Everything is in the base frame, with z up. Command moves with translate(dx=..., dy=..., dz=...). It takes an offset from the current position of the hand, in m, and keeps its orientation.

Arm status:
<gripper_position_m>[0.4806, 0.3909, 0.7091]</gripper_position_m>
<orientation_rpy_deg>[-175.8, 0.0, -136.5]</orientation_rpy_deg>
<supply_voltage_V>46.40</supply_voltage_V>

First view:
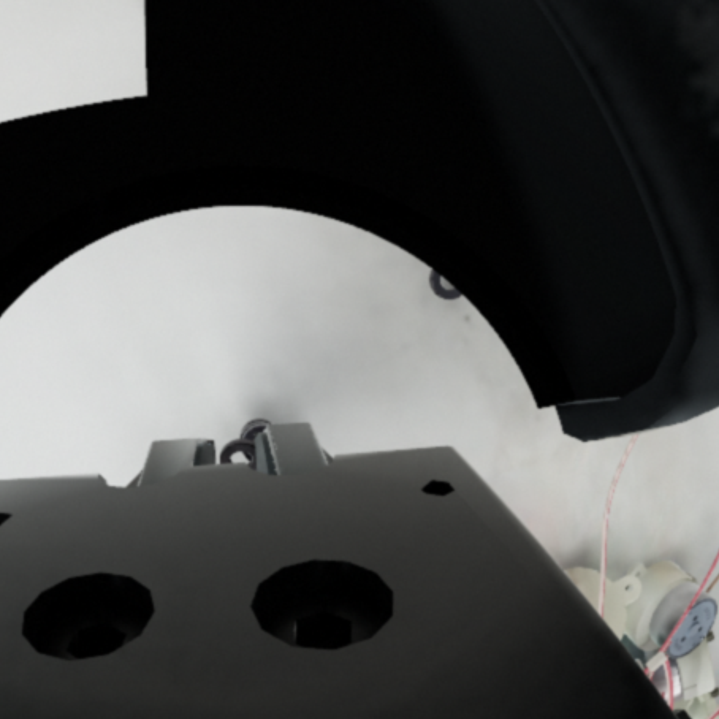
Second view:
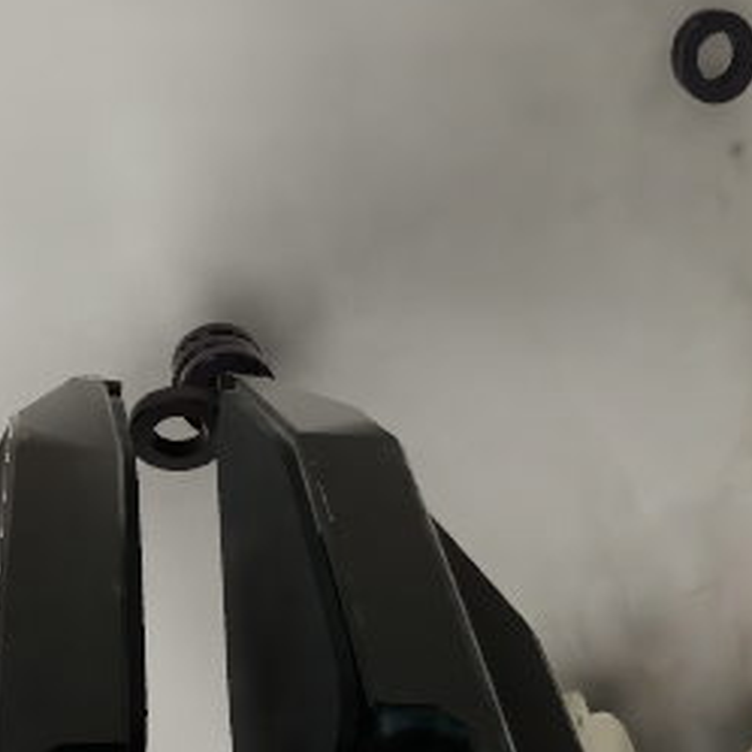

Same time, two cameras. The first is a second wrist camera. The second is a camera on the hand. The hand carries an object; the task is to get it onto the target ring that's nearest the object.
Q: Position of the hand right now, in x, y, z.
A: [0.4806, 0.3909, 0.7091]
